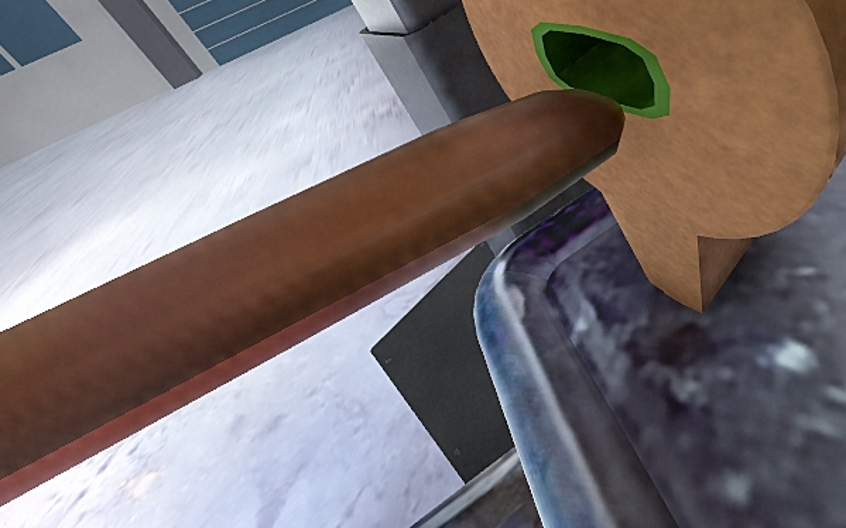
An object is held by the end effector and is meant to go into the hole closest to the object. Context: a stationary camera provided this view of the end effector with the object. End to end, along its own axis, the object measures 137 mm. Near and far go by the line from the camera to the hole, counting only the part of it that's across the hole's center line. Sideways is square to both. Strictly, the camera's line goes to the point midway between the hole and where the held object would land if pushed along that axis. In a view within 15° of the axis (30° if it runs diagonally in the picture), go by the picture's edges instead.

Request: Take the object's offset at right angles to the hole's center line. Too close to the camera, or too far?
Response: Too close.

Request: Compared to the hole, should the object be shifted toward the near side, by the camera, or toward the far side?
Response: Toward the far side, 9 mm.

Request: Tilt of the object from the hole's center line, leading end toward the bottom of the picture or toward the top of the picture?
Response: Down

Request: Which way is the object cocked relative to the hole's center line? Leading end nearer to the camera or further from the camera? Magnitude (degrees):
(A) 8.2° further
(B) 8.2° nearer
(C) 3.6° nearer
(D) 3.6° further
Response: A

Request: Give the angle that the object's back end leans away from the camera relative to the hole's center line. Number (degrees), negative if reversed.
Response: -8.2

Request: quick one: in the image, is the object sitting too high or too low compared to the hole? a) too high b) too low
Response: b

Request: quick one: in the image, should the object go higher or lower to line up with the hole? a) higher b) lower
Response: a

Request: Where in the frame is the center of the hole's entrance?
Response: (593, 68)

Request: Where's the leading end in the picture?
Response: (601, 105)

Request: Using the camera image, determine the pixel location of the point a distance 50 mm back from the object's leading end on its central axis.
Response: (204, 306)

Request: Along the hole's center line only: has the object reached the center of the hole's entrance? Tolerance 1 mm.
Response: No

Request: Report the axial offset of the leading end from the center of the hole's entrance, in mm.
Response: 9 mm

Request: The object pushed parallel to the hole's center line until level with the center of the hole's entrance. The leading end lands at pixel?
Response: (639, 71)

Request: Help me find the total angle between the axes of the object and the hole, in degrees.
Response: 14.3°
